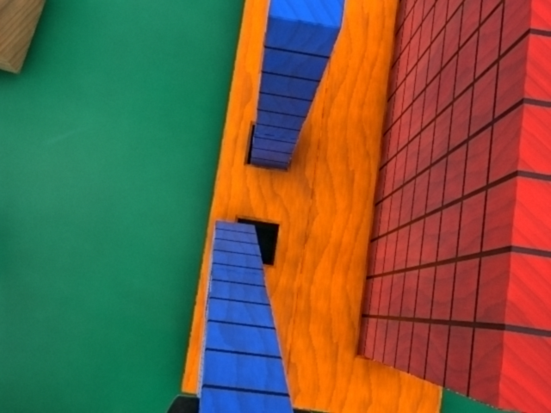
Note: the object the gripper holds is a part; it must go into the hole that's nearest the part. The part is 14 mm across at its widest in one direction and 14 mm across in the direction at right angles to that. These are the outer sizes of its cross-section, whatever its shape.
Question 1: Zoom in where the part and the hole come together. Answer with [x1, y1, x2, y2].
[150, 140, 330, 320]
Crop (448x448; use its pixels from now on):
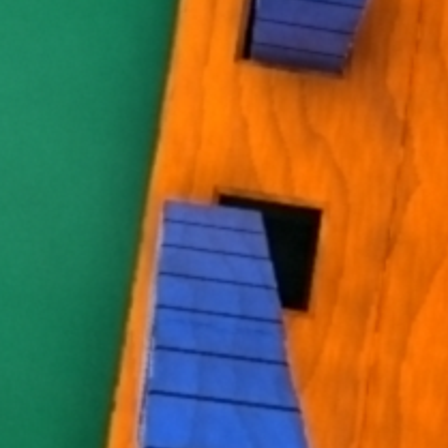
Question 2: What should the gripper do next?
Swing the part's upper end 20° up in the image, pivoting on its leading end. Move the part 0.85 cm right. Then push it straight in.
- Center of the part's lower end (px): (205, 252)
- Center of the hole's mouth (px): (264, 251)
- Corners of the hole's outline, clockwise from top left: (217, 188), (327, 205), (311, 315), (200, 299)
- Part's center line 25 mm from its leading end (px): (207, 299)
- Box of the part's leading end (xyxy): [150, 198, 261, 305]
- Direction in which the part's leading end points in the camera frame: [-0.08, -0.18, 0.98]
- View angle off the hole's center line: 6°
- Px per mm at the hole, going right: 6.8
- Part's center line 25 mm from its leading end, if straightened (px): (205, 232)
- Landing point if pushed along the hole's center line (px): (205, 255)
